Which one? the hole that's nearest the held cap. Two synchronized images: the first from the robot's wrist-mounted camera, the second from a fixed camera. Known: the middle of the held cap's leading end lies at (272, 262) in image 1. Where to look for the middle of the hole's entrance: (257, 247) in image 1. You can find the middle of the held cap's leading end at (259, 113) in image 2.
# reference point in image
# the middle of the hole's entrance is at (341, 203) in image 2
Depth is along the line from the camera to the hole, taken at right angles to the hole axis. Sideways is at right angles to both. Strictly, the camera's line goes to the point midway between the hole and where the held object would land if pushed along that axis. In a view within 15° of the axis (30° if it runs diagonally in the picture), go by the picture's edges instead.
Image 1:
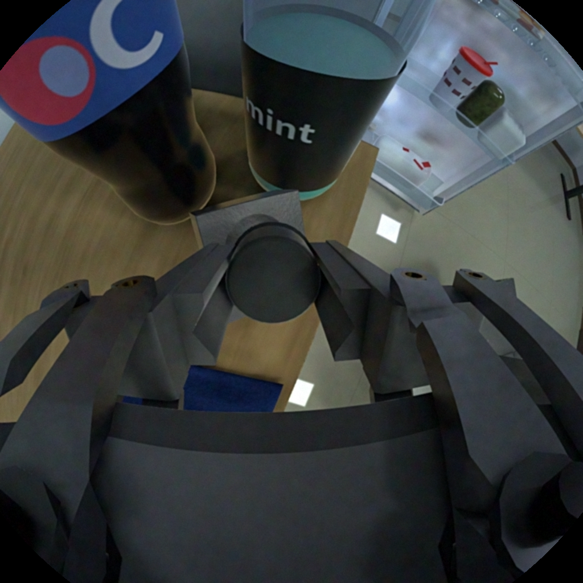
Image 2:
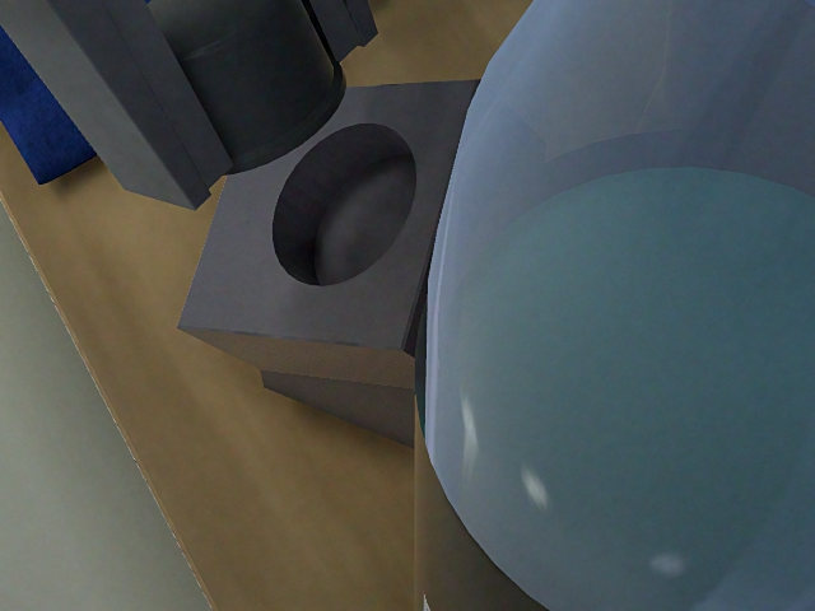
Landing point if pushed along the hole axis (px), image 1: (249, 248)
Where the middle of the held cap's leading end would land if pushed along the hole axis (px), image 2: (352, 181)
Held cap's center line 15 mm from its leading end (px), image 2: (226, 52)
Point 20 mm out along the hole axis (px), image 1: (272, 255)
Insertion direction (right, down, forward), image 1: [-0.47, -0.35, 0.81]

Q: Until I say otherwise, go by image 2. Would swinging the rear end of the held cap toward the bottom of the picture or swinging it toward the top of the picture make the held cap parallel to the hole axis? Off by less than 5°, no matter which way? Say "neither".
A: Down

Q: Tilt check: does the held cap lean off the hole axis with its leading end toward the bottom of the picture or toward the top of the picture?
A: Down
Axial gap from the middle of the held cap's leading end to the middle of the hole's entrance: 32 mm

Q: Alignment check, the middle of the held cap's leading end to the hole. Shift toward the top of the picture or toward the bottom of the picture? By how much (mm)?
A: 5 mm down

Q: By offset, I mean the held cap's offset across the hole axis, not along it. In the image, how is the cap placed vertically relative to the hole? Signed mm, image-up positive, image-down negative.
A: +5 mm
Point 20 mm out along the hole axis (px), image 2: (284, 162)
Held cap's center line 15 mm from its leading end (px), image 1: (272, 274)

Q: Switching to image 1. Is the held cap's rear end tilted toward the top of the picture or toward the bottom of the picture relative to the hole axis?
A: Down

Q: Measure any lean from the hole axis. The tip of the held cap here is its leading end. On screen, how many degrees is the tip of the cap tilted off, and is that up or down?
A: 14°, up

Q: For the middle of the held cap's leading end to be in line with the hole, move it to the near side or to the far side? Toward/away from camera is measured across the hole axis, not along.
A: Far side

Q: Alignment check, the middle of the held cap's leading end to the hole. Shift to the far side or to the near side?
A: Far side
